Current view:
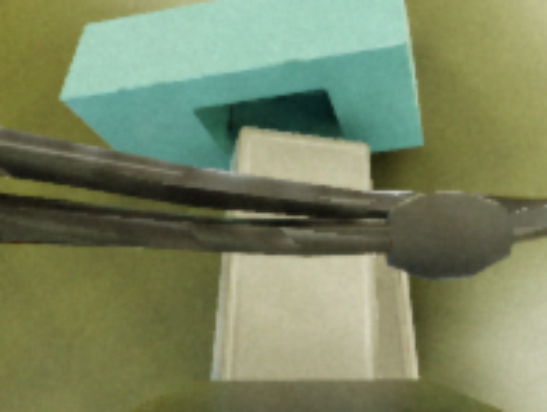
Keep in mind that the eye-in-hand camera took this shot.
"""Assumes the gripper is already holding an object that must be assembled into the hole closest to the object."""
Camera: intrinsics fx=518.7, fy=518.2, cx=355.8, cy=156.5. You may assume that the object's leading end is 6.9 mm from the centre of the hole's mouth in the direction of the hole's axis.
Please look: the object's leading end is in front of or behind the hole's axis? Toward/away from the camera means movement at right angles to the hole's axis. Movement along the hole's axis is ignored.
Behind
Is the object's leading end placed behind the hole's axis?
Yes
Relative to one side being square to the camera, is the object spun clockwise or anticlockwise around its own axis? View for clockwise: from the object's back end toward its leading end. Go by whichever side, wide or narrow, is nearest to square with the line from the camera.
Clockwise
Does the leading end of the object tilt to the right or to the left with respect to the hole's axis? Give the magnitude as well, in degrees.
Left, 0.7°
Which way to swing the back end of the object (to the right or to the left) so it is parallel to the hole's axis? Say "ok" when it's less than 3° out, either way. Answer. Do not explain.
ok
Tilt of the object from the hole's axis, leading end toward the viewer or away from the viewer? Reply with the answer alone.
Toward
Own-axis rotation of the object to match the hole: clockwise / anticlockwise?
Anticlockwise
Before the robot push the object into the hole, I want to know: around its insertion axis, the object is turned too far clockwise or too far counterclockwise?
Too far clockwise
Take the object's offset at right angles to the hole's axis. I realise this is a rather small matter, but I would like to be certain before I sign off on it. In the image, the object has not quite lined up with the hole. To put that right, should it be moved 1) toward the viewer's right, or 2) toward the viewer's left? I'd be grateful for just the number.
2
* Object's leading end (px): (298, 151)
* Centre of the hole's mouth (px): (271, 124)
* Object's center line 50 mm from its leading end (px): (295, 288)
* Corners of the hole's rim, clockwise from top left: (190, 109), (326, 88), (345, 138), (225, 155)
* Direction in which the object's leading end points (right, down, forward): [-0.03, -0.89, 0.45]
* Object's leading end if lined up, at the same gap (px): (270, 140)
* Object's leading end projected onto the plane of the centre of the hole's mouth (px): (299, 136)
